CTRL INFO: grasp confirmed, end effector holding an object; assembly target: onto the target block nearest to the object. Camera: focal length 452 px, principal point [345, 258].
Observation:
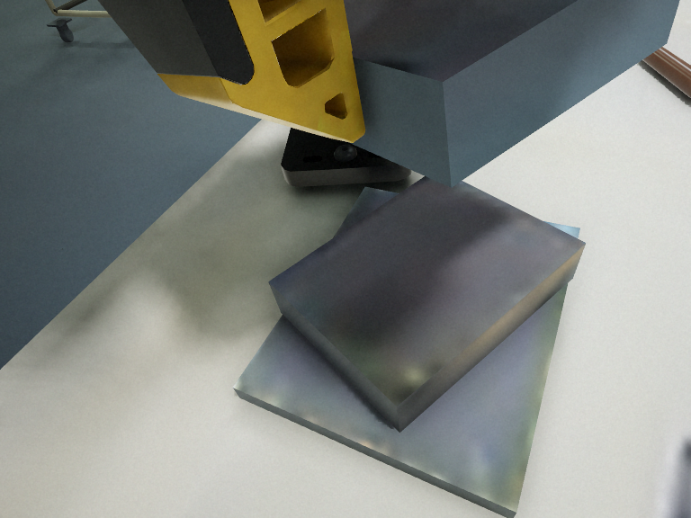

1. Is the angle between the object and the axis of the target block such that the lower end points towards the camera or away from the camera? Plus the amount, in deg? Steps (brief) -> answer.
If it were straight, the object would be seen about 63° from end-on
It's seen about 60° from end-on
Its rear end leans 63 - 60 = 3° towards the camera, so its lower end points away from the camera
=> Away, 3°
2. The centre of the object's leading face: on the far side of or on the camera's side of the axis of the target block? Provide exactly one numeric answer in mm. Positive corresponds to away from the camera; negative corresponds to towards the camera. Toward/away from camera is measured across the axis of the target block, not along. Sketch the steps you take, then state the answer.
Lower end at [444, 78], target block at [423, 262]
Gap along the axis ≈ 65.3 mm
Pushed straight on, it lands at [438, 247]
Its miss has a component of 15.2 px away from the camera
Scale that way ≈ 2.02 px/mm
Offset = 15.2 / 2.02 = 7.5 mm
=> 7.5
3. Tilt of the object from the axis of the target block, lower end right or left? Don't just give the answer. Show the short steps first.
Lower end at [444, 78]
10 mm back along its center line: [441, 40]
If it were straight, that would be at [445, 39]
The difference has a component of 4.1 px left
At about 4.15 px/mm, that's 4.1 / 4.15 = 1.0 mm
Its rear end leans asin(1.0 / 10) = 6° that way, so its lower end points right
=> Right
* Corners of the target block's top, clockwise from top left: [267, 281], [438, 165], [586, 243], [399, 415]
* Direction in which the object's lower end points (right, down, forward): [0.23, 0.62, 0.75]
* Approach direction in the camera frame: [0.13, 0.67, 0.73]
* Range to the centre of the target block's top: 16.6 cm
